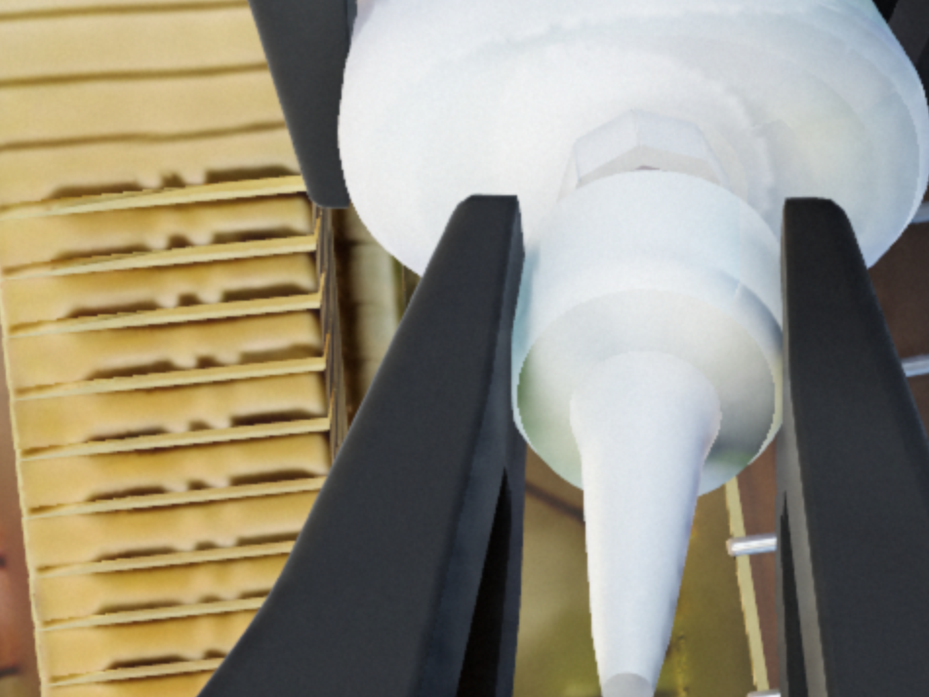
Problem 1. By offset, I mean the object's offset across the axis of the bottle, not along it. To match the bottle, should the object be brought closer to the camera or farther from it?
Farther
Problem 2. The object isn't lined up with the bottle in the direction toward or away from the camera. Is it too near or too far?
Too near
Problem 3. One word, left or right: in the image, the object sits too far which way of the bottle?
left
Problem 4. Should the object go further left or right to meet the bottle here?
right
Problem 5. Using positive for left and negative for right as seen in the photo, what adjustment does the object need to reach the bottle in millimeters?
-0.7 mm
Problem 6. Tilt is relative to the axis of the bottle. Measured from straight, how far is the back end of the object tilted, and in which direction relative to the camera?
8°, away from the camera
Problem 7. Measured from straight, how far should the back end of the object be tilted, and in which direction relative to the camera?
8°, toward the camera
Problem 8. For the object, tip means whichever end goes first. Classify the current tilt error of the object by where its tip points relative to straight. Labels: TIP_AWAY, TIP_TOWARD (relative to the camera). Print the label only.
TIP_TOWARD
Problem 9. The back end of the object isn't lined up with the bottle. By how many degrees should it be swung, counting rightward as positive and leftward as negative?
+8°
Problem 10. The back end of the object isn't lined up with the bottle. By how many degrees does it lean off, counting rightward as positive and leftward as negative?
-8°
